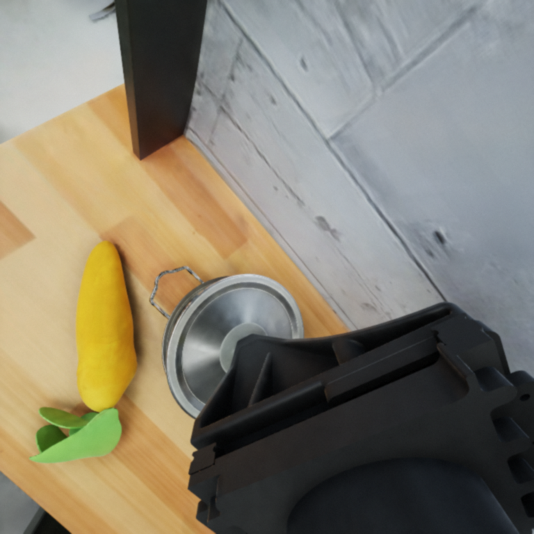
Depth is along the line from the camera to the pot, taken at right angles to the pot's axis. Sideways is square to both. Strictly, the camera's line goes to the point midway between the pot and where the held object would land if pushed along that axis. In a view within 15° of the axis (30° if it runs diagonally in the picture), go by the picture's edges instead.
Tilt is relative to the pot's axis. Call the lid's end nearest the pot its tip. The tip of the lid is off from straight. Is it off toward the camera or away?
toward
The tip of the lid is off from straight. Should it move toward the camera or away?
away
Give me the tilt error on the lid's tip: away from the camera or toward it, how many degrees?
Toward the camera, 17°
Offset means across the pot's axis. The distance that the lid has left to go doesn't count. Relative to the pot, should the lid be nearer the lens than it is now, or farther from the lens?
Nearer
